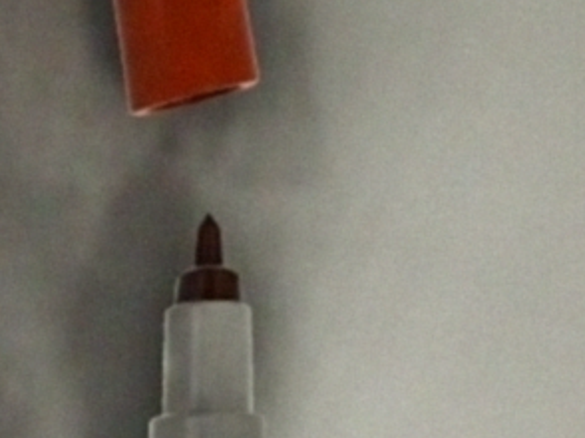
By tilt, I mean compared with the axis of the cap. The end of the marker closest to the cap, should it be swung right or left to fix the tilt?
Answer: It should be swung left.
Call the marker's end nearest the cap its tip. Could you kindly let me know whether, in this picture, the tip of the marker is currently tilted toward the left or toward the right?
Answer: The tip is tilted toward the right.
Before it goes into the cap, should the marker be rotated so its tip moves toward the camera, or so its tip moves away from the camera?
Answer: It should be rotated so its tip moves toward the camera.
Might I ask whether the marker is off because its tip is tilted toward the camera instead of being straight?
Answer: No
